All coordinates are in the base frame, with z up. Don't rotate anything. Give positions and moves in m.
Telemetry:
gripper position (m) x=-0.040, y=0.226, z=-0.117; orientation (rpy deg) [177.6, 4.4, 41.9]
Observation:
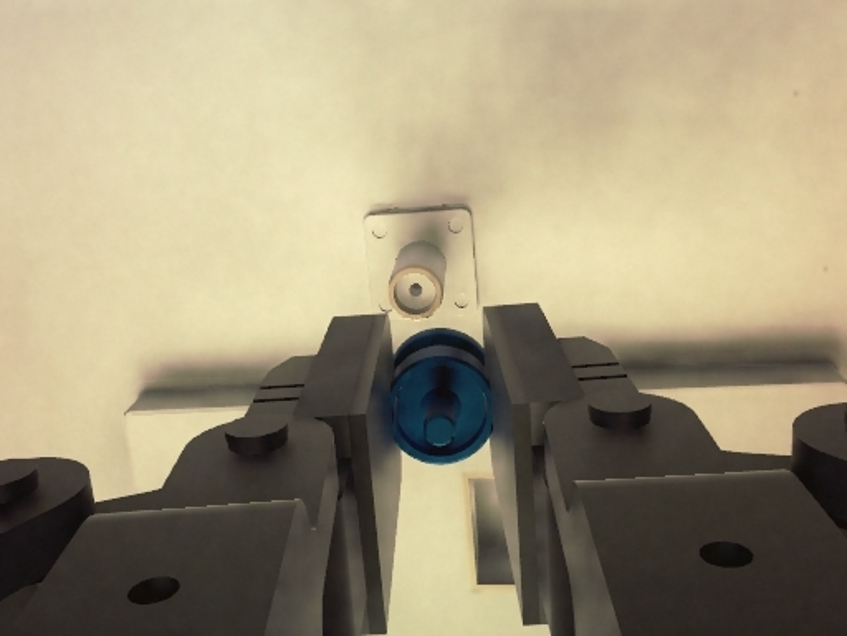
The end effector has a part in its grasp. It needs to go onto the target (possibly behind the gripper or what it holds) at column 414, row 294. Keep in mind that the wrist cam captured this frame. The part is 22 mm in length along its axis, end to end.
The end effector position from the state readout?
x=-0.040, y=0.226, z=-0.117
